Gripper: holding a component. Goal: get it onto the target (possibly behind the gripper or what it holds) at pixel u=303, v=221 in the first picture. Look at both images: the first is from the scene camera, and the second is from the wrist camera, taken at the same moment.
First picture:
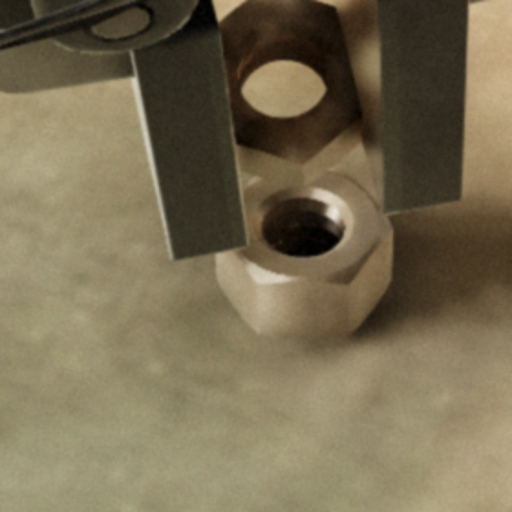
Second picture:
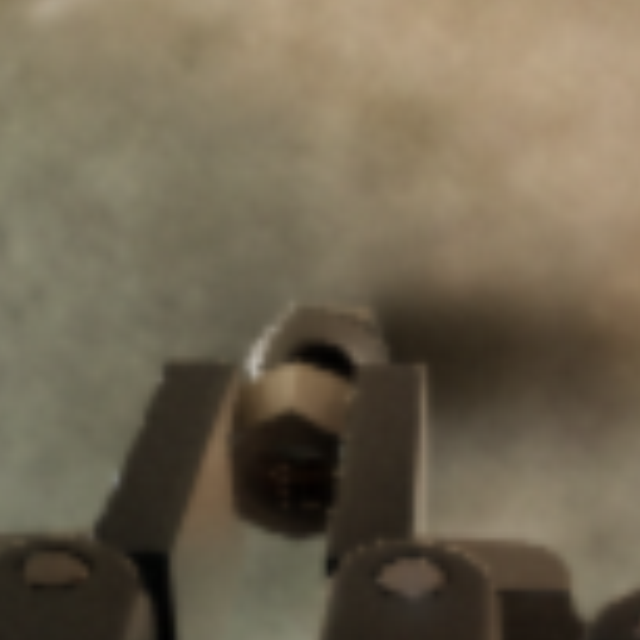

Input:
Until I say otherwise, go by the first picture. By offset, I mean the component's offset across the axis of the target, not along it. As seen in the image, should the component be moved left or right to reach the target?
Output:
Right
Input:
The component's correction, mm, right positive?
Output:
1.6 mm
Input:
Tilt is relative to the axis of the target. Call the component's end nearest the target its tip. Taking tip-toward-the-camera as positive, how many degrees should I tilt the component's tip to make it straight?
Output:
27 degrees
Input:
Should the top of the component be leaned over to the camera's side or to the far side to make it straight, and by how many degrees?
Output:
To the far side, 27 degrees.
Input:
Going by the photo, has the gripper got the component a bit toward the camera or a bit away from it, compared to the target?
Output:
A bit toward the camera, 2.0 mm.
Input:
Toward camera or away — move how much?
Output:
2.0 mm away from the camera.
